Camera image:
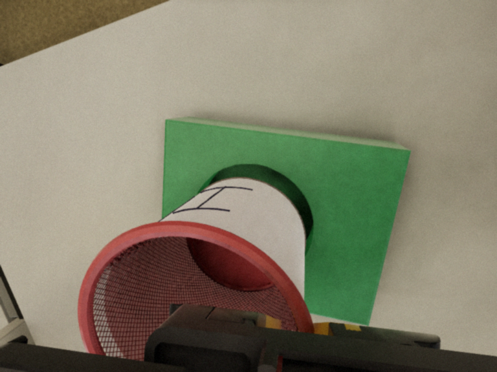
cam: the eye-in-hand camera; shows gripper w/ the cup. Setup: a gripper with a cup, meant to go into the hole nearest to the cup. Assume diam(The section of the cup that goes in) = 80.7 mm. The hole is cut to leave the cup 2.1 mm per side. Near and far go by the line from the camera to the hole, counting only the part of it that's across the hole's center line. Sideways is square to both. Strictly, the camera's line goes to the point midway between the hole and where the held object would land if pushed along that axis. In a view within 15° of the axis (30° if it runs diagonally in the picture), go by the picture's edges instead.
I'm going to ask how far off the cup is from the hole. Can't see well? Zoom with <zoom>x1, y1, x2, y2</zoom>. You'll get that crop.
<zoom>130, 120, 380, 370</zoom>
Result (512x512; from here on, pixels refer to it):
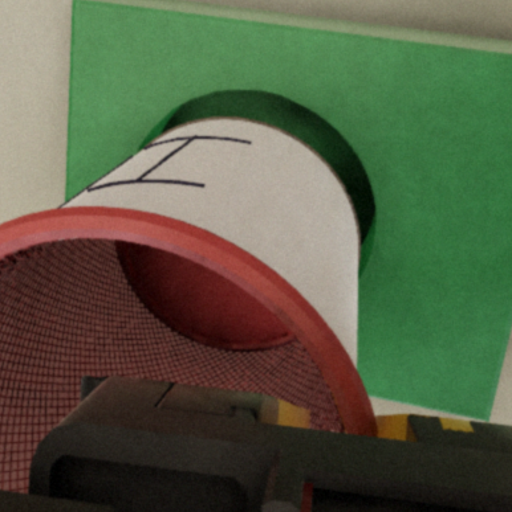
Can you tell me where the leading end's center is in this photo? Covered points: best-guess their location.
[232, 237]
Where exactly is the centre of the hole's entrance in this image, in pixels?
[245, 215]
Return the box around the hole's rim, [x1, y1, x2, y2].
[124, 89, 375, 331]
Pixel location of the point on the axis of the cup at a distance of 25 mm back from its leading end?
[214, 272]
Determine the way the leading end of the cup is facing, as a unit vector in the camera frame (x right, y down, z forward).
[0.20, -0.25, 0.95]
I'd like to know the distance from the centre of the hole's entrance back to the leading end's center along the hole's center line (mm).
10.5 mm
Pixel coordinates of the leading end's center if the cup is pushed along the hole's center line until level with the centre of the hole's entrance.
[239, 225]
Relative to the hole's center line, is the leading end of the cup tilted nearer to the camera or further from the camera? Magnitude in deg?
0°
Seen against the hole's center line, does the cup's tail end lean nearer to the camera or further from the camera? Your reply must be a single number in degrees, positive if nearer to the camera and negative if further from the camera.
0
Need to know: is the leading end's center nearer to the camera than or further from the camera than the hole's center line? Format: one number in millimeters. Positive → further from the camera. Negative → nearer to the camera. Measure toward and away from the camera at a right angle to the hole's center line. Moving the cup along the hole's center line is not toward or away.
4.1
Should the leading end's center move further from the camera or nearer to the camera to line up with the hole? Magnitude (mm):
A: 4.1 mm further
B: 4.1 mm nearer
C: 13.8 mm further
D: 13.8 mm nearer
B
